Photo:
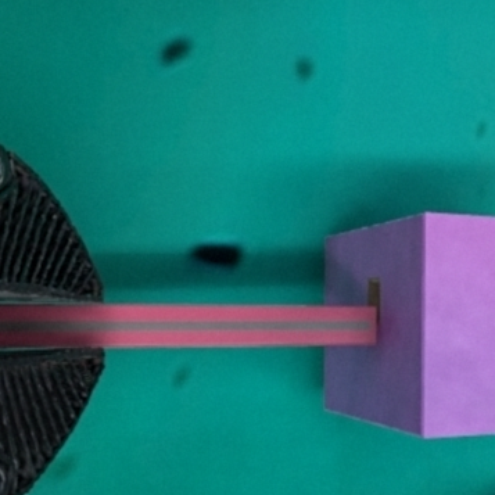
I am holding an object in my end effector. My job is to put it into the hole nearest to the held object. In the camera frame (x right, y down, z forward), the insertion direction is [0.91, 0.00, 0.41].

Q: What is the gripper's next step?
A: Swing the object's rear end 3° nearer to the camera, pivoting on its leading end. Move the object 6 mm toward the top of the picture and 2 mm further from the camera. Then slide it straight in.
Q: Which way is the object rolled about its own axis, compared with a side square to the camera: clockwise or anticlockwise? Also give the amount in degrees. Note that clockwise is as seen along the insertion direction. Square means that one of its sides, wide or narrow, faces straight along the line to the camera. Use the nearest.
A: 1° clockwise
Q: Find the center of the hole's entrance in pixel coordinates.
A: (374,302)
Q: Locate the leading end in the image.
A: (373,325)
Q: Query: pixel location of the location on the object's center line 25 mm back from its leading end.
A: (284,325)
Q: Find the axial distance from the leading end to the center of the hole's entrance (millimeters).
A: 1
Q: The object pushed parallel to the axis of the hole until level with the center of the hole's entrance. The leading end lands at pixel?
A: (377,325)
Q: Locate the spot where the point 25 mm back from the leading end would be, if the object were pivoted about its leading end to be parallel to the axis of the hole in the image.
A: (286,325)
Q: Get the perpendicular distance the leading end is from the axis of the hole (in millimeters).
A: 7
